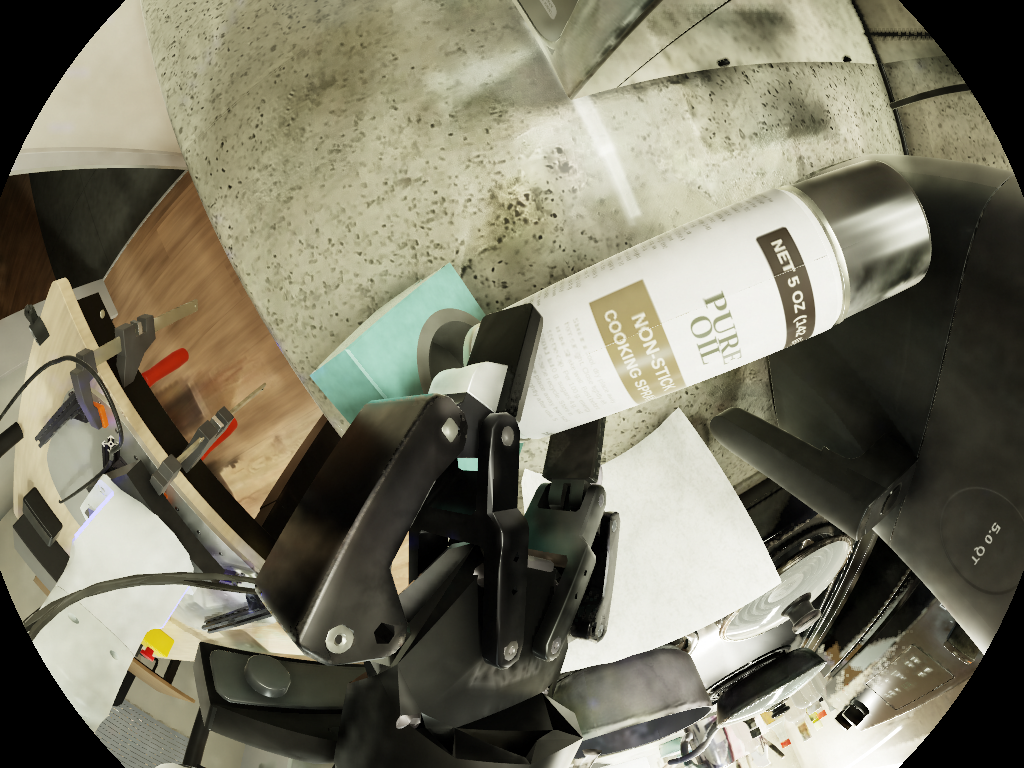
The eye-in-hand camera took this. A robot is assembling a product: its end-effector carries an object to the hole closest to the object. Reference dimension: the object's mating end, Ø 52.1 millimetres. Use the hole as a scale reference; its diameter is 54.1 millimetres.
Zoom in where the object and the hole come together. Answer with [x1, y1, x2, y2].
[360, 0, 980, 620]
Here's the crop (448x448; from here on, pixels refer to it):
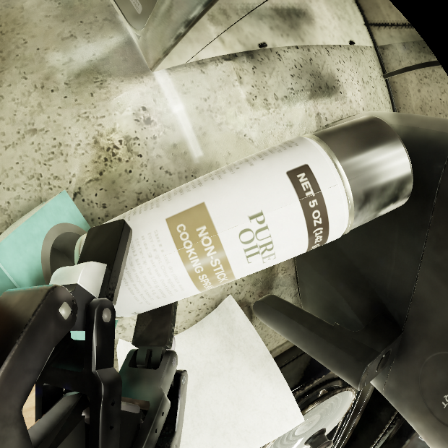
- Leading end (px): [103, 276]
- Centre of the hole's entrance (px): [83, 273]
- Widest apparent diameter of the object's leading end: 91 px
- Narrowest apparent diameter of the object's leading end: 42 px
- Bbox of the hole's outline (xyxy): [49, 231, 109, 318]
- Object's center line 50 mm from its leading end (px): [186, 241]
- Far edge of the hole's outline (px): [104, 265]
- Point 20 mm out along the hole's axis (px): [110, 262]
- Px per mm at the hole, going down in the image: 1.7
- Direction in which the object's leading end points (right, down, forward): [-0.83, 0.34, 0.44]
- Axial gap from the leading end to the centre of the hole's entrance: 0.014 m
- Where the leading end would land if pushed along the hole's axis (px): [83, 283]
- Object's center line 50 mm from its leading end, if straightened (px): [185, 244]
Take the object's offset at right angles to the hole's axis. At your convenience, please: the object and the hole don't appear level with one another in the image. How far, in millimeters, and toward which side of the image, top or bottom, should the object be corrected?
Toward the top, 6 mm
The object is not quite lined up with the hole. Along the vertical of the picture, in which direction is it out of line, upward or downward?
Downward
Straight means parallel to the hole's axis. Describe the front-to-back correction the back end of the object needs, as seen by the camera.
Leaning toward the camera
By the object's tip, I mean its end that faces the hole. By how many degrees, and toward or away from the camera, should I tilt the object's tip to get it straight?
4 degrees, away from the camera.
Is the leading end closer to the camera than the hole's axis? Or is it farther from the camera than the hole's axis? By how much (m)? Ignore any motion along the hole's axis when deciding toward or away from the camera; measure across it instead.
Closer, 0.003 m
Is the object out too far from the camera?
No
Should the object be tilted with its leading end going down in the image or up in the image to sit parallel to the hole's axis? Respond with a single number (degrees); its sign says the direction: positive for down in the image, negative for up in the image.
-1
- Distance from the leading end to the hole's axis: 0.006 m
